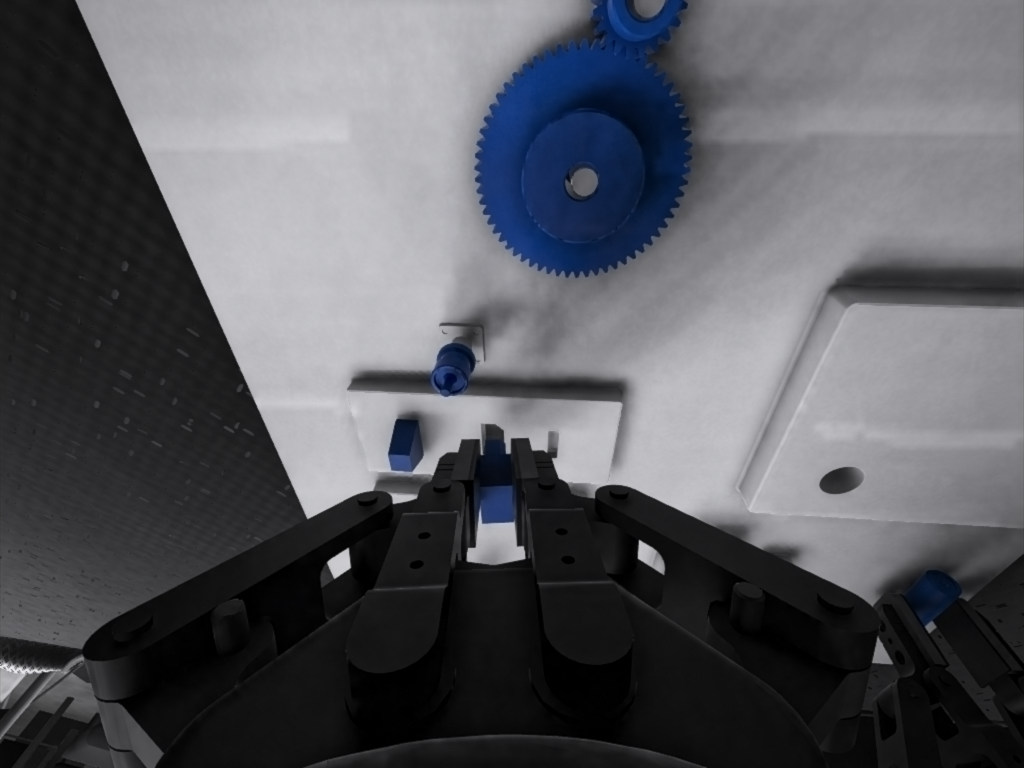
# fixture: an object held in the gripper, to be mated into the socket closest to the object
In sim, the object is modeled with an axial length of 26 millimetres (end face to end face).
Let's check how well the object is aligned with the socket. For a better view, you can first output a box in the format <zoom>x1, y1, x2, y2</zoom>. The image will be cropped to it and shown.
<zoom>430, 360, 590, 520</zoom>
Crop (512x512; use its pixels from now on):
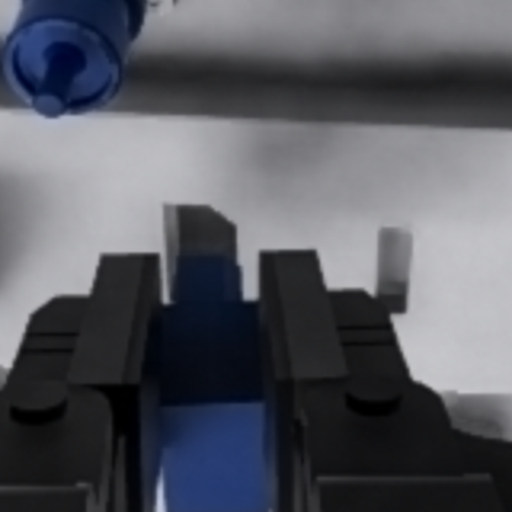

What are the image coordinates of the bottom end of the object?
(211, 302)

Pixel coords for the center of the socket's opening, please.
(200, 257)

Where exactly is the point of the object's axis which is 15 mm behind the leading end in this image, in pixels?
(213, 392)

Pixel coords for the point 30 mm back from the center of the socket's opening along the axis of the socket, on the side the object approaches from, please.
(171, 425)

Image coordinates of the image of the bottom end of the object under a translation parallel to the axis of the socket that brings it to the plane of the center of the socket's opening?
(222, 229)

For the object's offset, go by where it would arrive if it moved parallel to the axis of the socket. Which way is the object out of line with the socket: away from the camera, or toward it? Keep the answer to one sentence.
It is out of line toward the camera.

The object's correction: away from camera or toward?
Away from the camera.

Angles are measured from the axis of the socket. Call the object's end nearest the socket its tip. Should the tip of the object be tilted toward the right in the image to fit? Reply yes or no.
yes
